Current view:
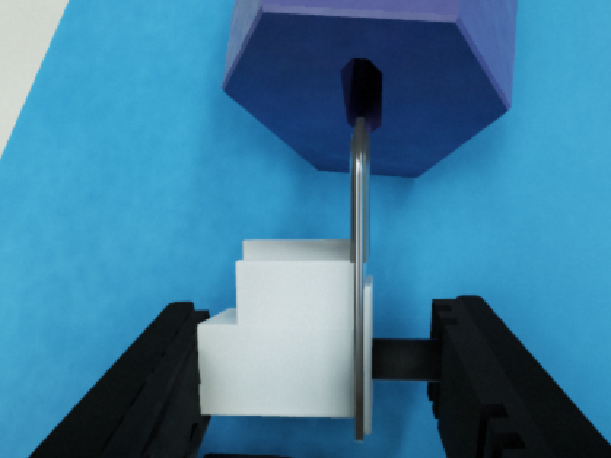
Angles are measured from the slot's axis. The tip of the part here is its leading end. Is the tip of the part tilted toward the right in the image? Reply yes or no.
no
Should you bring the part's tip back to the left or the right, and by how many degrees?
The right, 6°
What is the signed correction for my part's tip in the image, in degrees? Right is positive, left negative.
6°
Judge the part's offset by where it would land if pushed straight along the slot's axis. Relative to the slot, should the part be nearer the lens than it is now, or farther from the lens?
Farther
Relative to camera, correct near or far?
Far
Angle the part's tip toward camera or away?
away
